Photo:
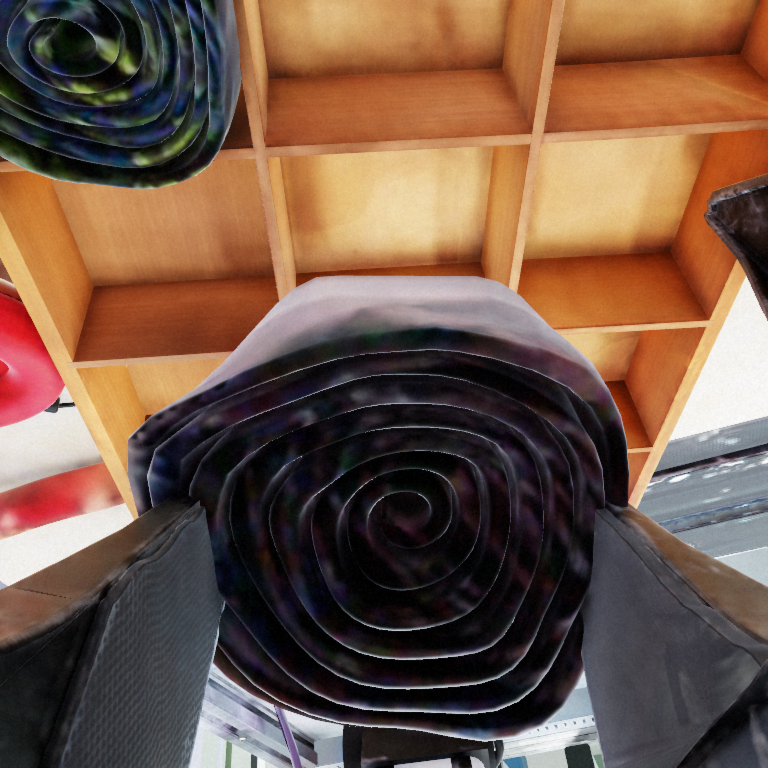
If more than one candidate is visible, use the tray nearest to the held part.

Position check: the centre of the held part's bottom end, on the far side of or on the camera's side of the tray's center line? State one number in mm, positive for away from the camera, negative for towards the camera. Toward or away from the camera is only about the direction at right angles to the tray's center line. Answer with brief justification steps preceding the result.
Leading end at x=400, y=422, tray at x=399, y=256
Gap along the axis ≈ 75.2 mm
Pushed straight in, it lands at x=378, y=252
Its miss has a component of 7.4 px towards the camera
Scale that way ≈ 2.32 px/mm
Offset = 7.4 / 2.32 = 3.2 mm
Answer: -3.2
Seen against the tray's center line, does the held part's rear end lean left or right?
Left
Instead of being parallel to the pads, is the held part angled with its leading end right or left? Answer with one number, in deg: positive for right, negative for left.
0
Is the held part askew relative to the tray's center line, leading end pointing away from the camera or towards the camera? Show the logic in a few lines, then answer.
If it were straight, the held part would be seen about 51° from end-on
It's seen about 19° from end-on
Its rear end leans 51 - 19 = 32° towards the camera, so its leading end points away from the camera
Answer: Away
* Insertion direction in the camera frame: [-0.09, -0.74, 0.67]
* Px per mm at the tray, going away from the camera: 2.3
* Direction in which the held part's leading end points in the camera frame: [0.04, -0.28, 0.96]
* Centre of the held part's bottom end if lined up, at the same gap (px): x=427, y=425
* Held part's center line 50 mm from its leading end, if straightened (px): x=422, y=593
